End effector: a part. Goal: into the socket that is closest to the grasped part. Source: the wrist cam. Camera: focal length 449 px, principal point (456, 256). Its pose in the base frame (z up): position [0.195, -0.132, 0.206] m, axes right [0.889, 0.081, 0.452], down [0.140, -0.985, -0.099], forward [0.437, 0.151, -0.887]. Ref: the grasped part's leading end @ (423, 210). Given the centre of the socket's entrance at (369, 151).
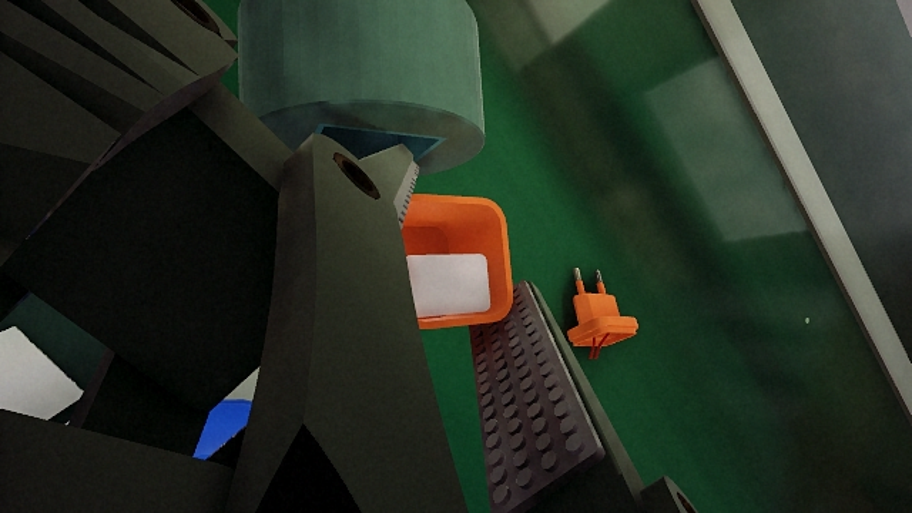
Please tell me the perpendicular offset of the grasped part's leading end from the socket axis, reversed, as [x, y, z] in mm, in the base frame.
[-9.6, -1.5, -18.1]
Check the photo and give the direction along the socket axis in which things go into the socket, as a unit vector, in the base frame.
[-0.16, 0.99, 0.00]
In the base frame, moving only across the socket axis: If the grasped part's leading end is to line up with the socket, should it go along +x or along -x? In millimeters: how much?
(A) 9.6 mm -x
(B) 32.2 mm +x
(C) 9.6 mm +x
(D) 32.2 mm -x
A
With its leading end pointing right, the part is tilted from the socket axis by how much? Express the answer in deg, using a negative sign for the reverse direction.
-1
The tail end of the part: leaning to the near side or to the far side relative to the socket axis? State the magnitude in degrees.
Near side, 2 deg
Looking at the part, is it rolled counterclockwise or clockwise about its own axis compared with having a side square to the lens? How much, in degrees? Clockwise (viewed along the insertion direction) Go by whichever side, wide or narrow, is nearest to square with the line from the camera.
Clockwise, 27 deg
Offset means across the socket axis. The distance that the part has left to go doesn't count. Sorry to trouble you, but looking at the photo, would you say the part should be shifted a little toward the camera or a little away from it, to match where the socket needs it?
away
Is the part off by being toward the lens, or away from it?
Toward the lens, 13.7 mm.
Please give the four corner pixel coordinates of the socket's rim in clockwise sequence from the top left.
(324, 126), (440, 139), (401, 169), (304, 162)
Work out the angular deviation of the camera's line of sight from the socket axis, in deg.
72 deg
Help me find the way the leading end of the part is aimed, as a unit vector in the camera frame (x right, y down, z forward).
[-0.08, -0.99, 0.11]
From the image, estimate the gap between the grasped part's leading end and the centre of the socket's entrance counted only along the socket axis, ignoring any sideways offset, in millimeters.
21.9 mm
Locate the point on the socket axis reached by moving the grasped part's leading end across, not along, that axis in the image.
(372, 220)
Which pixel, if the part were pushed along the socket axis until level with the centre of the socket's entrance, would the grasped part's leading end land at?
(419, 135)
